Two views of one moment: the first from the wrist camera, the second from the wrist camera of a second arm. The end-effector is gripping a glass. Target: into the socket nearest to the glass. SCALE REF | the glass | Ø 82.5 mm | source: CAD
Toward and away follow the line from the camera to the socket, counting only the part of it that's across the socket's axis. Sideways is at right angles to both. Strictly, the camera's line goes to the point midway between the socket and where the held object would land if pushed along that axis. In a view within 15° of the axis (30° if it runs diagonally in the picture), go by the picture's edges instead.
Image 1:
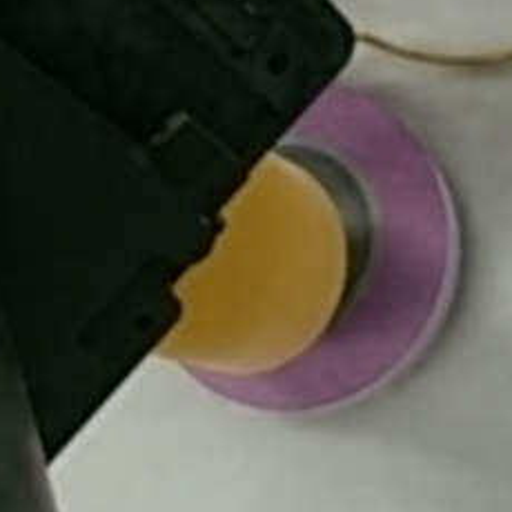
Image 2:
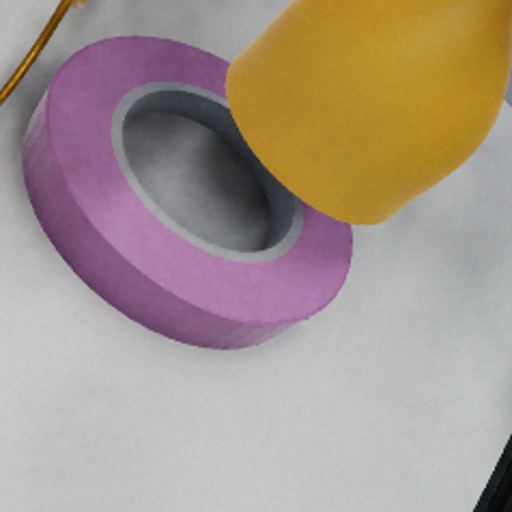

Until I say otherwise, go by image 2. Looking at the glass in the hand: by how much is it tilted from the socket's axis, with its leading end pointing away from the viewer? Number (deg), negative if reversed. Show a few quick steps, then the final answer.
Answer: Leading end at [319, 132]
30 mm back along its center line: [361, 96]
If it were straight, that would be at [361, 95]
The difference has a component of 0.6 px toward the viewer
At about 1.33 px/mm, that's 0.6 / 1.33 = 0.5 mm
Its rear end leans asin(0.5 / 30) = 1° that way, so its leading end points away from the viewer
Final answer: +1
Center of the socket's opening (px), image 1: [281, 232]
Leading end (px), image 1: [242, 259]
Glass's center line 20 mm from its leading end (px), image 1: [221, 250]
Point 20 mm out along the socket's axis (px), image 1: [266, 224]
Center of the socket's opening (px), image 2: [212, 167]
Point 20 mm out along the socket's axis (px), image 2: [234, 145]
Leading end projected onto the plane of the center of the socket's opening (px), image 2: [252, 189]
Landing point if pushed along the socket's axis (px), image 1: [288, 277]
